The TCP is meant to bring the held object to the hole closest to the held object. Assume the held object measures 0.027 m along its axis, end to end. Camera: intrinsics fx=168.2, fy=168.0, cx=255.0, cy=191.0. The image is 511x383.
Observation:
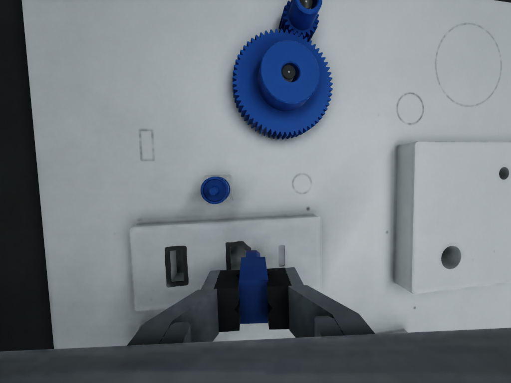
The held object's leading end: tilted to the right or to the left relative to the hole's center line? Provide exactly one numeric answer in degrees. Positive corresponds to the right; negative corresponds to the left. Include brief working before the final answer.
Leading end at (253, 263)
20 mm back along its center line: (253, 290)
If it were straight, that would be at (258, 284)
The difference has a component of 5.4 px to the left
At about 2.19 px/mm, that's 5.4 / 2.19 = 2.5 mm
Its rear end leans asin(2.5 / 20) = 7° that way, so its leading end points to the right
Answer: 7
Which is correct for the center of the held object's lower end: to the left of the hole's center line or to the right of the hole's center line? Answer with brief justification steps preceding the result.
Leading end at (253, 263), hole at (238, 260)
Gap along the axis ≈ 9.0 mm
Pushed straight in, it lands at (251, 256)
Its miss has a component of 13.1 px to the right
Scale that way ≈ 1.61 px/mm
Offset = 13.1 / 1.61 = 8.1 mm
Answer: Right
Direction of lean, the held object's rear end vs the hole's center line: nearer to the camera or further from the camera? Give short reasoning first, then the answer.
If it were straight, the held object would be seen about 27° from end-on
It's seen about 34° from end-on
Its rear end leans 34 - 27 = 7° further from the camera, so its leading end points nearer to the camera
Answer: Further
